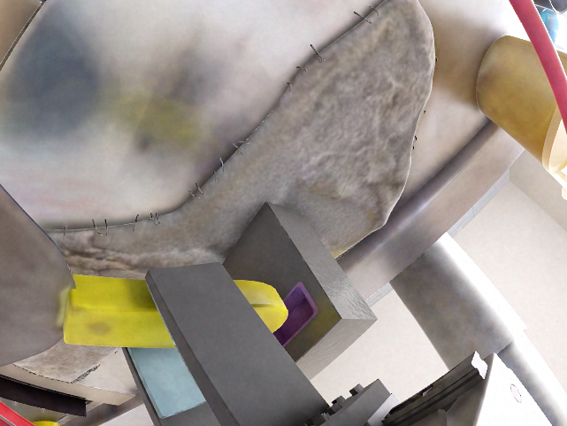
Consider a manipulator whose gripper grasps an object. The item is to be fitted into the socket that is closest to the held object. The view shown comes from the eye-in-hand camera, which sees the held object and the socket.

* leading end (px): [277, 313]
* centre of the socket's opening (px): [287, 319]
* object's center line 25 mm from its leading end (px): [234, 315]
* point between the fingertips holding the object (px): [165, 305]
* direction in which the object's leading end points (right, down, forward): [0.80, 0.19, 0.57]
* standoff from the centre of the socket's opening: 13 mm
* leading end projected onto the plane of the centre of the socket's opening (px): [297, 315]
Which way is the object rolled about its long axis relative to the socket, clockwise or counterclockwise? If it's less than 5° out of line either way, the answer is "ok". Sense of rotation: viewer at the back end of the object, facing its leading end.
ok
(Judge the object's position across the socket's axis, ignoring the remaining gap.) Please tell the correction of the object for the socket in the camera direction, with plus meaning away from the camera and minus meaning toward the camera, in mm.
+7 mm
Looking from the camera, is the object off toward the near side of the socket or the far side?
Near side
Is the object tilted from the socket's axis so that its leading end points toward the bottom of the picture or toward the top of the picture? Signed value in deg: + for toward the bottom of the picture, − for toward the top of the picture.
-6.2
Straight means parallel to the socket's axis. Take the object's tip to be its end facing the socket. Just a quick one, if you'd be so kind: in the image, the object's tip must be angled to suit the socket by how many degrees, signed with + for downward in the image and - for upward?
+6.2°
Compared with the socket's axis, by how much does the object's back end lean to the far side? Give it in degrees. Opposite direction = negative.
-0.8
